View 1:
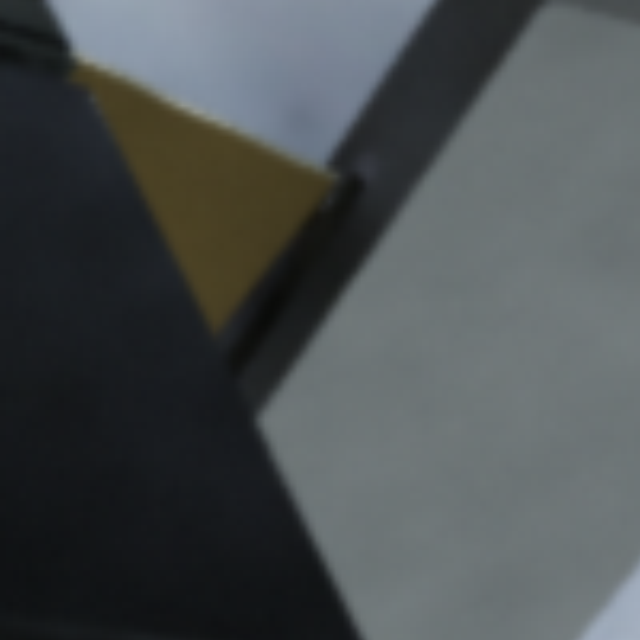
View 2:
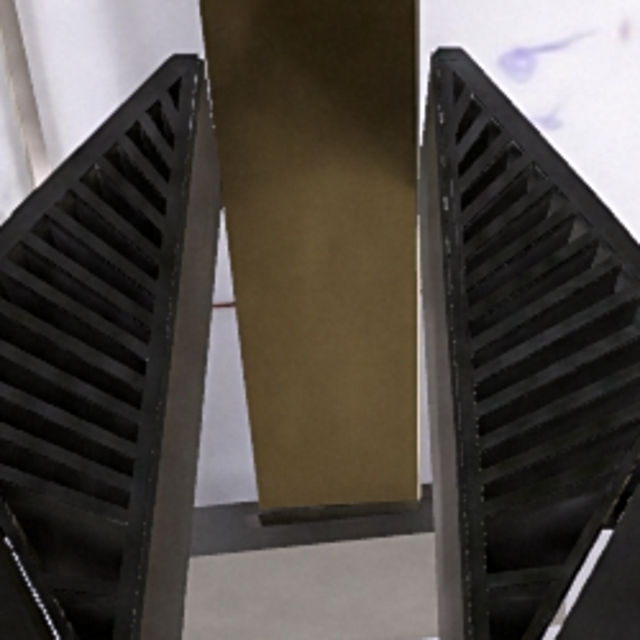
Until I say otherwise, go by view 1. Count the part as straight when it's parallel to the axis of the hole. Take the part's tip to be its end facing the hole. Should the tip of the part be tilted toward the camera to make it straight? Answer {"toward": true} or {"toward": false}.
{"toward": false}
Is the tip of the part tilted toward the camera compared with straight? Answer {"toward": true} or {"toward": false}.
{"toward": true}
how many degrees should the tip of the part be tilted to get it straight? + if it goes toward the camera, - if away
-8°
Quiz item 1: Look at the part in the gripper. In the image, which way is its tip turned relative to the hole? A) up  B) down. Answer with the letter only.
B
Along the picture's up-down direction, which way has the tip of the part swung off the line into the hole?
Downward
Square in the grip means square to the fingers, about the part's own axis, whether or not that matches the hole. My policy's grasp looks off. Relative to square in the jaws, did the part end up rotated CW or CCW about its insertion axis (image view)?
CCW
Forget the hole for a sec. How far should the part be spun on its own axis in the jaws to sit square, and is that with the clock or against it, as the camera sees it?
2 degrees with the clock
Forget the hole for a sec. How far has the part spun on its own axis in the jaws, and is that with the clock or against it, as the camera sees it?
2 degrees against the clock
